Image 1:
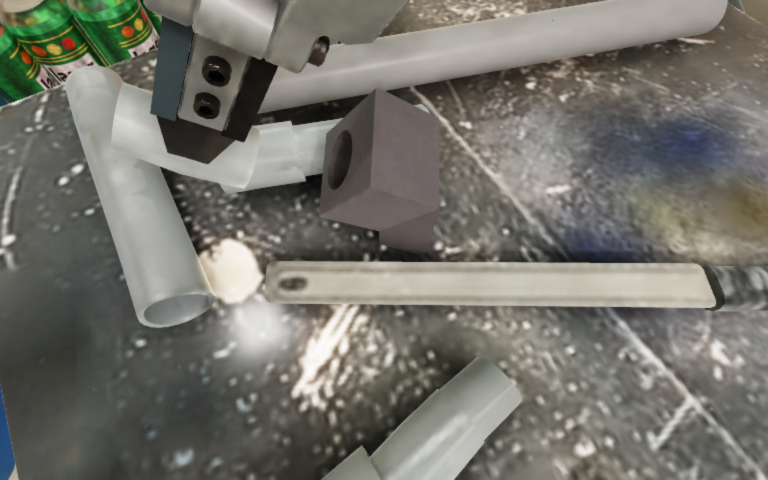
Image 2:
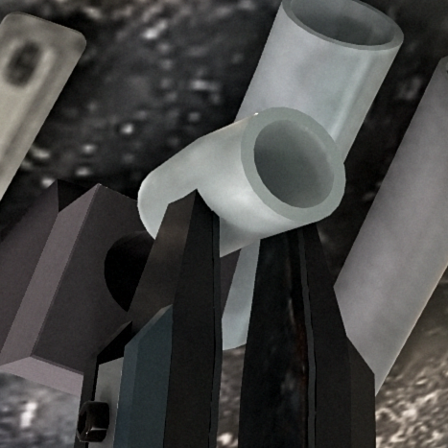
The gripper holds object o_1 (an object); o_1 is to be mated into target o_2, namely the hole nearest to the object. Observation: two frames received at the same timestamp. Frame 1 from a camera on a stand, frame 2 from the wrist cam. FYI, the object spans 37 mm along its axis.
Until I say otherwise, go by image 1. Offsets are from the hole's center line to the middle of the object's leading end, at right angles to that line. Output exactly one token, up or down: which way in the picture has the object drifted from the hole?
down
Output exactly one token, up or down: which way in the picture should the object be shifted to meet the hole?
up
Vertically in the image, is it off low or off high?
Low
